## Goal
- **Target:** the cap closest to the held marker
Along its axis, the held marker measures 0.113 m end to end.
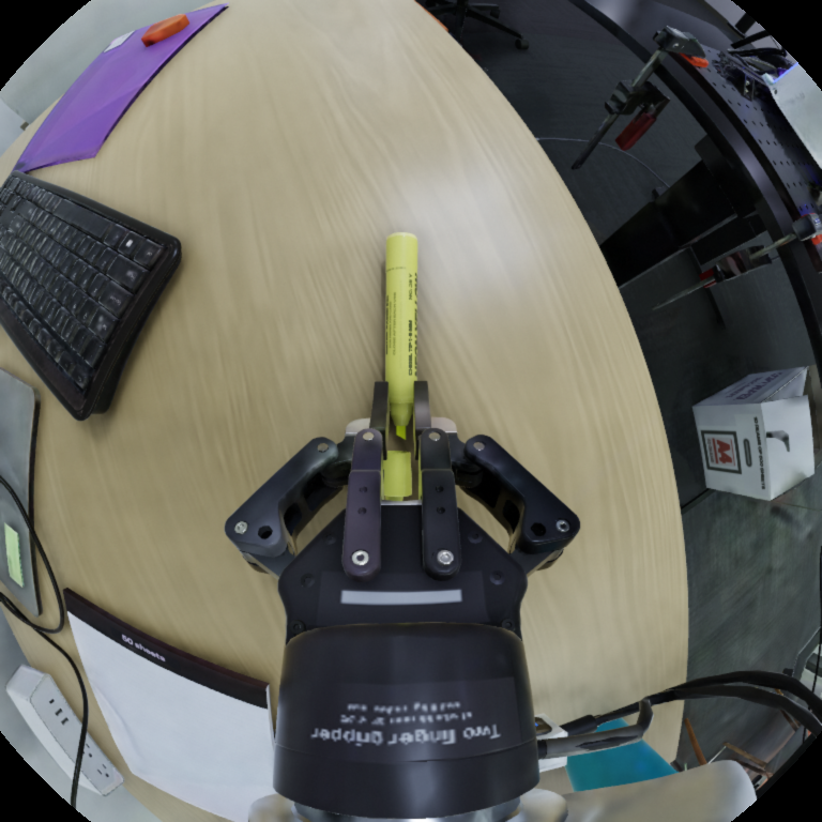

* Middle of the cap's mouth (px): [396, 451]
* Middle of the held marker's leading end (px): [402, 439]
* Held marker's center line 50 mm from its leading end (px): [403, 345]
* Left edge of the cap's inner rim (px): [384, 451]
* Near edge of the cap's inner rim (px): [396, 453]
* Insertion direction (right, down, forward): [-0.06, 1.00, -0.03]
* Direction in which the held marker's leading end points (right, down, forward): [0.00, 1.00, 0.04]

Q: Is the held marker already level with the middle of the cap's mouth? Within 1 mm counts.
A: No
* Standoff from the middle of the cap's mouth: 6.7 mm
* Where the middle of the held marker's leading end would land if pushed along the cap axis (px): [402, 451]
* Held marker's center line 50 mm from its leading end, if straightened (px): [408, 346]

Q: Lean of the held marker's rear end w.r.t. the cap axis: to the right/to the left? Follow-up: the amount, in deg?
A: Left, 3°

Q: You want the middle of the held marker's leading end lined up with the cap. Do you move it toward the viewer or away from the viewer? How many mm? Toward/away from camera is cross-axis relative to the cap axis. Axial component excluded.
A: Can't tell exactly from this view: somewhere between 12.0 mm toward and 15.0 mm away. I'd look again from closer, or from another side.

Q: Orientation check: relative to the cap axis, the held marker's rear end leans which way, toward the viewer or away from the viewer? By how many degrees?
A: Toward, 4°

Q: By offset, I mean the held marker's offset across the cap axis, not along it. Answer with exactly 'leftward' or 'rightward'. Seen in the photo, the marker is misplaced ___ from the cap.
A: rightward

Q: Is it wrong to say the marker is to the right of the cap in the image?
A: No
